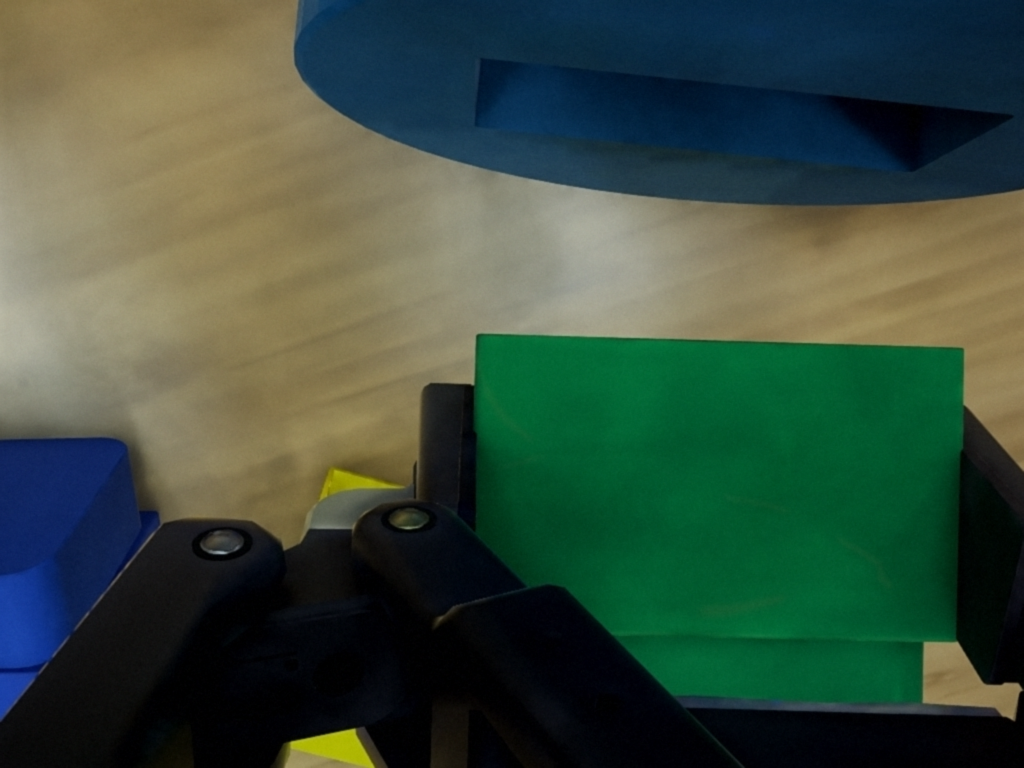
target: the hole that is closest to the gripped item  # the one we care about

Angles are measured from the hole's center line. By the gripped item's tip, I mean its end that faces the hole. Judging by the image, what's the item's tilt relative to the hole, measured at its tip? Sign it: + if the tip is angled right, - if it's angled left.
-4°
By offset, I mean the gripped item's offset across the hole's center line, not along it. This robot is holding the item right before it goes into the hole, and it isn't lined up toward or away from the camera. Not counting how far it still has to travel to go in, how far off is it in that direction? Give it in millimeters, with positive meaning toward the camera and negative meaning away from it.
-8.7 mm
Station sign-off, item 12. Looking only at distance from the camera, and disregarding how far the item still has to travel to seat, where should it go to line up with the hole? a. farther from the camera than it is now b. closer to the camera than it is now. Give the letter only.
b
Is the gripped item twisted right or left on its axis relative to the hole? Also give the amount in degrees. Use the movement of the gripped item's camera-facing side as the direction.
0 degrees
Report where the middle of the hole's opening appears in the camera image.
[718, 121]
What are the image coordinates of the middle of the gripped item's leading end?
[699, 348]
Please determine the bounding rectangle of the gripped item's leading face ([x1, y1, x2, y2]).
[475, 332, 967, 360]
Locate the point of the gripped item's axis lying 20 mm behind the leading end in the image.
[696, 490]
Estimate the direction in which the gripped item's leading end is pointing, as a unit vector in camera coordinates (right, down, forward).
[0.03, -1.00, 0.03]
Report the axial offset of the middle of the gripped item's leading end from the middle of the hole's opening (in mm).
29.9
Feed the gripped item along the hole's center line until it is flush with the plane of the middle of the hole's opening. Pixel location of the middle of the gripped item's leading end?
[718, 137]
